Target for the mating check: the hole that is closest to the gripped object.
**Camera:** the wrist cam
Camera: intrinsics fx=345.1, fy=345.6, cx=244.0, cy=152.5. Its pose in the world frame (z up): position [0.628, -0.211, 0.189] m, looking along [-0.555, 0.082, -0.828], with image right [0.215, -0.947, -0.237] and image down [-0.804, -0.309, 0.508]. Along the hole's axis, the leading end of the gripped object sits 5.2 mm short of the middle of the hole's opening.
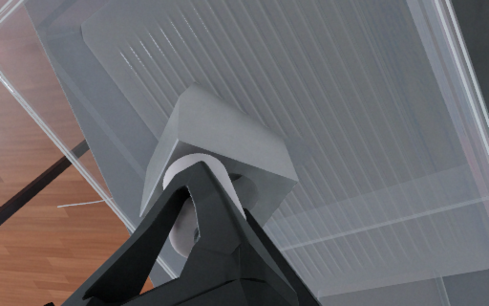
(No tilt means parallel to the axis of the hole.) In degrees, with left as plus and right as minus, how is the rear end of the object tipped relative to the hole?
-8°
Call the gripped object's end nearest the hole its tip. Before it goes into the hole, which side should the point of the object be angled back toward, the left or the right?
It should be angled back toward the right.
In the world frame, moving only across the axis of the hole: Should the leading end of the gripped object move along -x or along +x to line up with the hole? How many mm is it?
-x, 14.3 mm
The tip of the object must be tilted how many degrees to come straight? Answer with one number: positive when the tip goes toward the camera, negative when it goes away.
+6°
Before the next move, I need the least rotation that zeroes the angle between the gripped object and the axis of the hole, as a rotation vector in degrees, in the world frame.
[-7, -7, -3]
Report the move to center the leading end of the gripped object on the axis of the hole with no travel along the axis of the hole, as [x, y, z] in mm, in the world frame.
[-14.3, -17.6, -6.9]
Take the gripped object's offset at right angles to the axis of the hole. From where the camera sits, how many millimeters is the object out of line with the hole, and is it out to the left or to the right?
15.3 mm, to the left
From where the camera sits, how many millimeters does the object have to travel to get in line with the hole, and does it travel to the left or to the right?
15.3 mm, to the right
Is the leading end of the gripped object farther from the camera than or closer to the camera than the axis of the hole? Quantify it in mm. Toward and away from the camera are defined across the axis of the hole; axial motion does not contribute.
closer, 18.1 mm
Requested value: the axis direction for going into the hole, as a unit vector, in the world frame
[0.00, 0.37, -0.93]
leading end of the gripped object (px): (195, 180)
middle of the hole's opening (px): (227, 197)
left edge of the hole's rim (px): (196, 200)
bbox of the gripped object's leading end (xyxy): [163, 152, 226, 205]
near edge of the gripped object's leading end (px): (192, 152)
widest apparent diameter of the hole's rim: 62 px
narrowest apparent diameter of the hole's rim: 45 px
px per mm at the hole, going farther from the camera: 1.4
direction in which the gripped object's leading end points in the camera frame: [-0.26, -0.48, 0.84]
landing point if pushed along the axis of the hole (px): (195, 173)
